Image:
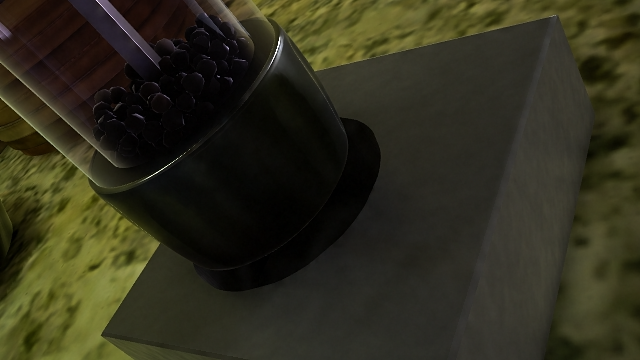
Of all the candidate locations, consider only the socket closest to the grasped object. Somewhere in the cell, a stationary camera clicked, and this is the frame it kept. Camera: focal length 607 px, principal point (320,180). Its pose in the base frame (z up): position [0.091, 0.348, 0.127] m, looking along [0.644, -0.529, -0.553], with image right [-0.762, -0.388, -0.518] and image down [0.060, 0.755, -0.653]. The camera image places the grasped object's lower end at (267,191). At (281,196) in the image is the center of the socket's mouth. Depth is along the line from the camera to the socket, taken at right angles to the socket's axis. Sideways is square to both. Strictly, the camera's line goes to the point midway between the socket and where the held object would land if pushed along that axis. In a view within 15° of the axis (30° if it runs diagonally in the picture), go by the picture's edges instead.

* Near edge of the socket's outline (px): (328,249)
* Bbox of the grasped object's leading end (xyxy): [190, 120, 350, 273]
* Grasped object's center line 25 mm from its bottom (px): (208,128)
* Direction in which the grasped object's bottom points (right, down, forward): [0.55, 0.64, 0.53]
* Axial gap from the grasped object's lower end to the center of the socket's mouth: 3.1 mm
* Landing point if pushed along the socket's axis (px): (273,198)

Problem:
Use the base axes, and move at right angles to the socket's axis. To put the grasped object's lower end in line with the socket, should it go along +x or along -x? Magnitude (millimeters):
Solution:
-x, 2.6 mm

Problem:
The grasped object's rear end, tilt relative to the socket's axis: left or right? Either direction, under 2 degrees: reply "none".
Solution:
none

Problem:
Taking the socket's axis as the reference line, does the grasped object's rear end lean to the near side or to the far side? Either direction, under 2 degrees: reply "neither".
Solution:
neither

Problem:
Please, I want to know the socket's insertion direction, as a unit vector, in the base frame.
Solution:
[0.00, 0.00, -1.00]

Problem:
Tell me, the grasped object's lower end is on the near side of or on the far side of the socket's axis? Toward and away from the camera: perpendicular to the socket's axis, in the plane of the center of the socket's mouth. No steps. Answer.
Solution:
Far side

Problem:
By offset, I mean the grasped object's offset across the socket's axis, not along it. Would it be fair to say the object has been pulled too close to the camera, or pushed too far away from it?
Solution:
pushed

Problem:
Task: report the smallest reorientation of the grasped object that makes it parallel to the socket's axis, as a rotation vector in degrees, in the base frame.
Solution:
[0, -2, 0]
